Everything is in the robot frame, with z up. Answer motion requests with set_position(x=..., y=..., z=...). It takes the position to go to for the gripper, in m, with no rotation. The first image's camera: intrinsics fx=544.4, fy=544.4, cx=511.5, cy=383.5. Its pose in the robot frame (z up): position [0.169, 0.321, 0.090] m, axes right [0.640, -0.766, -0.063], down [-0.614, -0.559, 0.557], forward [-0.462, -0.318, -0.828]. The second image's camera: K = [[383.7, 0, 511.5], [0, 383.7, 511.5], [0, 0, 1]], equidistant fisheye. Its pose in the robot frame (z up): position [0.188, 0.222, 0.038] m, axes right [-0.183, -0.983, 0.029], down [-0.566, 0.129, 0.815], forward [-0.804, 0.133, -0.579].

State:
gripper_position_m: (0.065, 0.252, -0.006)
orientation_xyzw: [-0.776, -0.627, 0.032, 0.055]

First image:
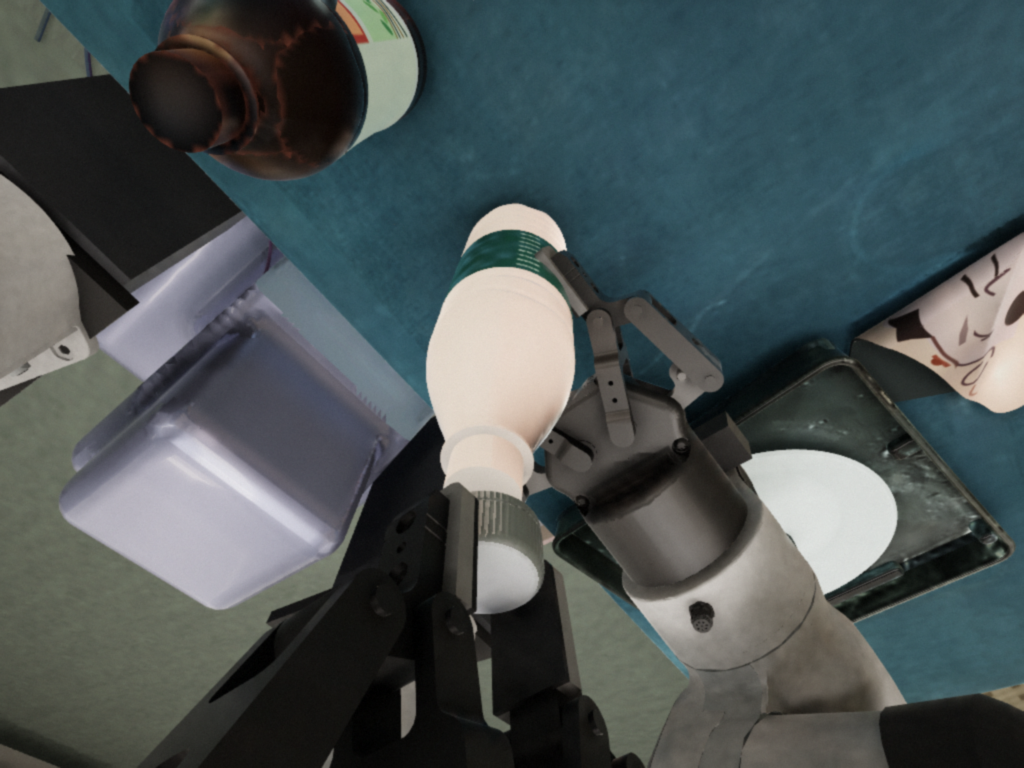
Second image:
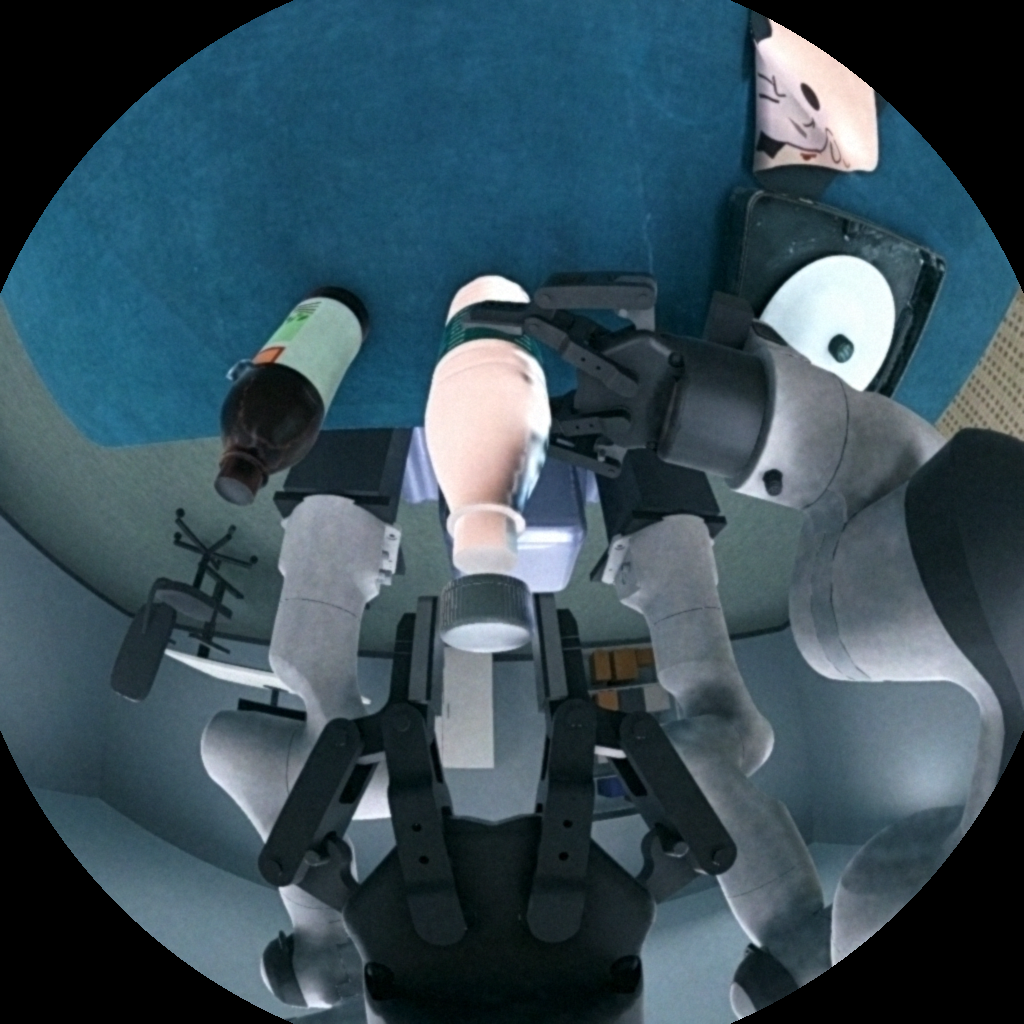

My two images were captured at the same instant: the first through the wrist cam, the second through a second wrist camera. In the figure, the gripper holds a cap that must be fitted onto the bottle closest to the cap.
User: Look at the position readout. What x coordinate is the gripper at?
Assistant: 0.065 m
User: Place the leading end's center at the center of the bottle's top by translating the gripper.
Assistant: set_position(x=0.062, y=0.253, z=-0.021)
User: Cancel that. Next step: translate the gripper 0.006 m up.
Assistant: set_position(x=0.065, y=0.252, z=0.000)
